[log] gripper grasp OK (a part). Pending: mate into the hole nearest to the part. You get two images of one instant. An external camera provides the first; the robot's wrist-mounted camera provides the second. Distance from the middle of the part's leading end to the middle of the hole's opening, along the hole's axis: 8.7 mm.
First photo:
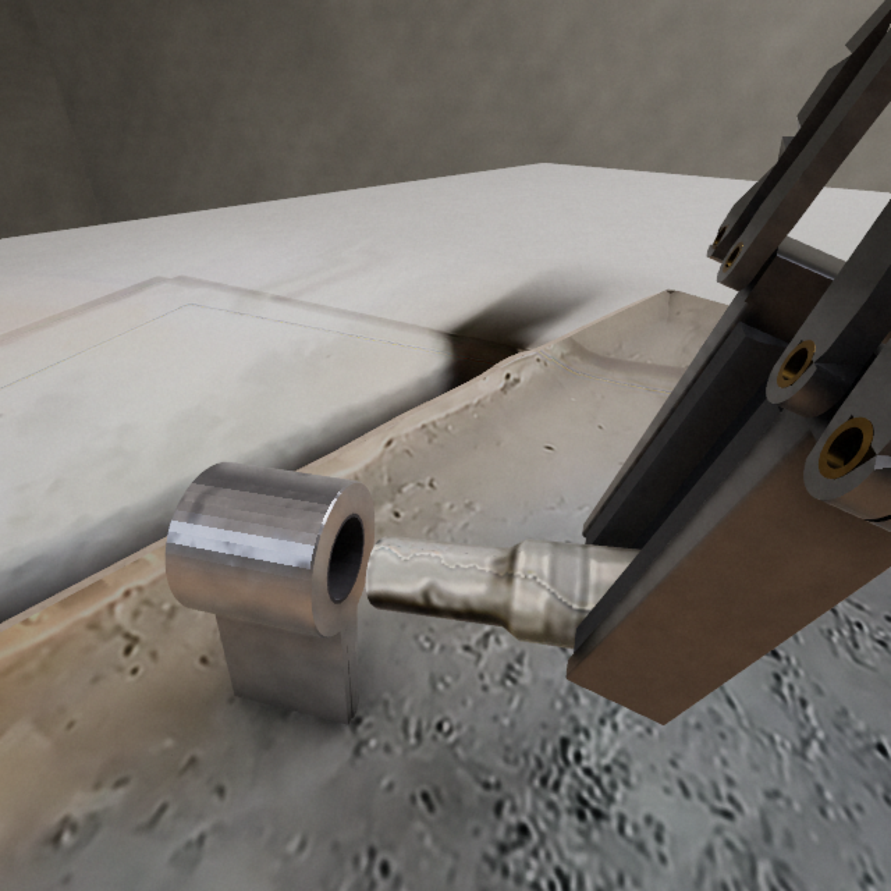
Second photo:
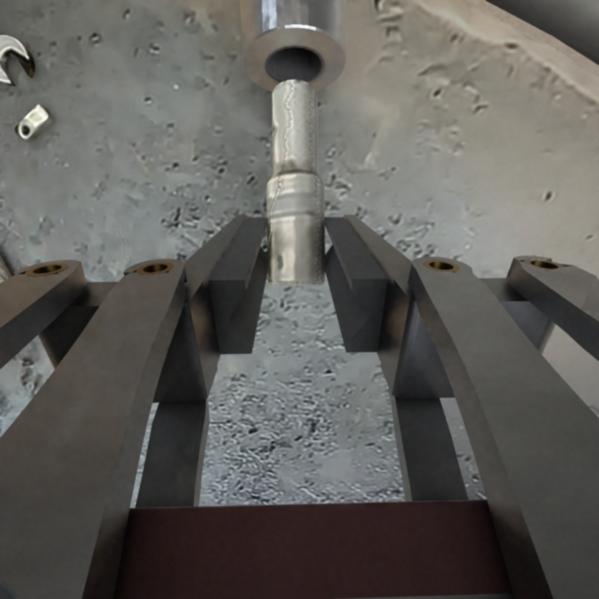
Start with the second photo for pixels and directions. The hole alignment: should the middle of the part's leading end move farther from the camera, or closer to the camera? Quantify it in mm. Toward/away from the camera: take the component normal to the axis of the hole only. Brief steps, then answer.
The second photo: leading end at (294, 94), hole at (294, 66)
The first photo: leading end at (380, 571), hole at (347, 558)
Let g be the gap along the axis, d the offset away from the second photo's camera, and s the offset to the right in the second photo
s ≈ -0.3 mm
In the second photo it looks 8.7 mm out along the axis: 0.86 g + 0.52 d = 8.7
In the first photo it looks 1.8 mm across the axis (down is positive): 0.67 d - 0.74 s = 1.8
Solving: g = 8.7 mm, d = 2.4 mm
So: 2.4 mm closer
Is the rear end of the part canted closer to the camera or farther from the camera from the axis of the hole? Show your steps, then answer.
If it were straight, the part would be seen about 62° from end-on
It's seen about 57° from end-on
Its rear end leans 62 - 57 = 5° closer to the camera, so its leading end points farther from the camera
So: Closer
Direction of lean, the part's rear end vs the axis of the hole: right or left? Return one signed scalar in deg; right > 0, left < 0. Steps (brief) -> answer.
Leading end at (294, 94)
50 mm back along its center line: (296, 222)
If it were straight, that would be at (297, 224)
The difference has a component of 1.6 px left
At about 2.45 px/mm, that's 1.6 / 2.45 = 0.7 mm
Its rear end leans asin(0.7 / 50) = 1° that way, so its leading end points right
So: -1
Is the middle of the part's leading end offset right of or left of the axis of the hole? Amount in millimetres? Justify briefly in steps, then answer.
Leading end at (294, 94), hole at (294, 66)
Gap along the axis ≈ 8.7 mm
Pushed straight in, it lands at (293, 70)
Its miss has a component of 0.8 px left
Scale that way ≈ 2.58 px/mm
Offset = 0.8 / 2.58 = 0.3 mm
So: 0.3 mm left
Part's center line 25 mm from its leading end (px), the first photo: (477, 583)
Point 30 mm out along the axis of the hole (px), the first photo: (463, 579)
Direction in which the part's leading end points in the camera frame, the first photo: [-0.96, -0.05, 0.29]
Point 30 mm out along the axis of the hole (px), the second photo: (296, 149)
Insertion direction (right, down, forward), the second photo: [-0.03, -0.99, -0.12]
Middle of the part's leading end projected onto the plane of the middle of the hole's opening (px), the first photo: (347, 565)
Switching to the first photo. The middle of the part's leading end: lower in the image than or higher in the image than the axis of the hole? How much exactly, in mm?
1.8 mm lower
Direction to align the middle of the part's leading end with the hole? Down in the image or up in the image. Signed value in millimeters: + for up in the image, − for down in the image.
1.8
